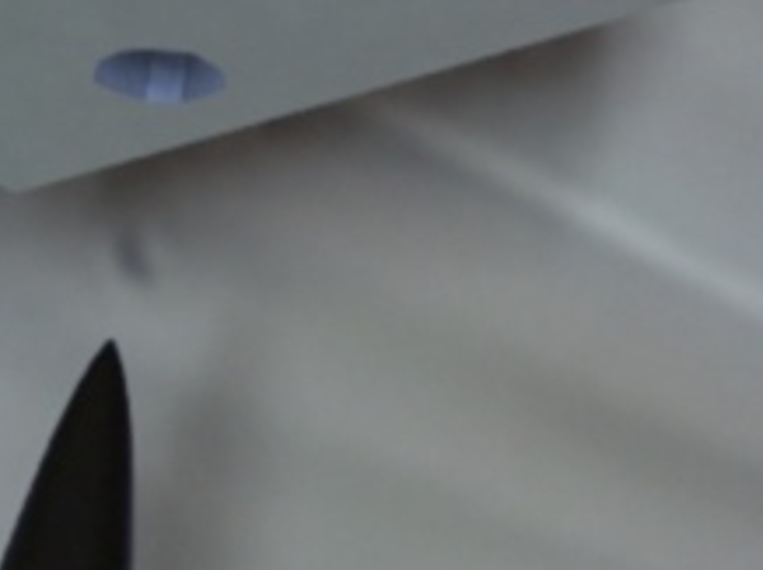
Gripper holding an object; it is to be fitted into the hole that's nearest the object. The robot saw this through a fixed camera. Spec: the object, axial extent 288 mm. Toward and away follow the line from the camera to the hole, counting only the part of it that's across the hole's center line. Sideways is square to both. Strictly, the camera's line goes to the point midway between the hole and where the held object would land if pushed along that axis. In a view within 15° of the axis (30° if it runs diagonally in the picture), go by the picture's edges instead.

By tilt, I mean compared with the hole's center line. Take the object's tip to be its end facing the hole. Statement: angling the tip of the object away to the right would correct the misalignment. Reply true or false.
false
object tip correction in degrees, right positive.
-2
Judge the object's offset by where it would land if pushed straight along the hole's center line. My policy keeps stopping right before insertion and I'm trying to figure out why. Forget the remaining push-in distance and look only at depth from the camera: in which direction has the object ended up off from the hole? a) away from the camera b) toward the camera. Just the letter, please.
a
